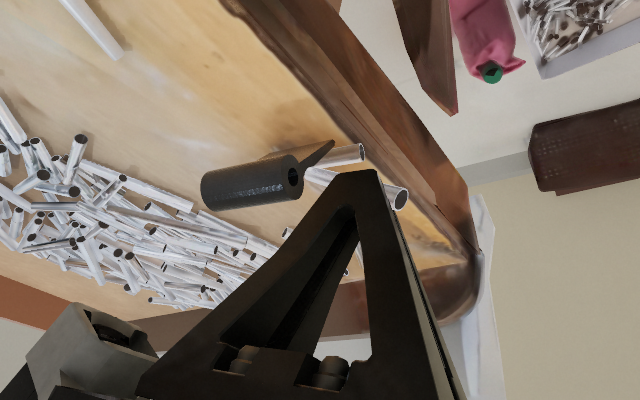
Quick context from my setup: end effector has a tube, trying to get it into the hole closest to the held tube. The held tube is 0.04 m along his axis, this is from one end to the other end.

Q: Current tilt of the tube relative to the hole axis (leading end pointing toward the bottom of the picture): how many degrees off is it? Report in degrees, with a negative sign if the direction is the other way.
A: -19
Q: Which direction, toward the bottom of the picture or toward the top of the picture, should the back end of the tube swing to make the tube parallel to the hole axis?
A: Up
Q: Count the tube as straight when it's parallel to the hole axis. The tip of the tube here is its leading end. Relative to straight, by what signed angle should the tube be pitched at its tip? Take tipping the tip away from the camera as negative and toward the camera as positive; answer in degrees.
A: +21°
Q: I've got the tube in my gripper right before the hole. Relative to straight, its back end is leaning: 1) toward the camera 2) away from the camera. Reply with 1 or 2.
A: 1
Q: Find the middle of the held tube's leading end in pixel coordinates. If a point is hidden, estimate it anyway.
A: (310, 173)
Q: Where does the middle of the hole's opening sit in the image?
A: (293, 177)
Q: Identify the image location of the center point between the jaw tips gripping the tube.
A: (362, 184)
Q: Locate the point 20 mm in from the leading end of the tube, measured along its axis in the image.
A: (351, 185)
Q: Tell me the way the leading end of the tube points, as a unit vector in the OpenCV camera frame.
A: [-0.71, -0.25, 0.65]
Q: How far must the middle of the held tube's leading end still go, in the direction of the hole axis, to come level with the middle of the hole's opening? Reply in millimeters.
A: 7.7 mm
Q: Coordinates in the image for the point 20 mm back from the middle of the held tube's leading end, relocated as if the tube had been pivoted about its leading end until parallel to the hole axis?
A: (360, 164)
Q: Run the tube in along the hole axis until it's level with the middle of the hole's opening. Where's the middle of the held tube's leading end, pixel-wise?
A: (292, 176)
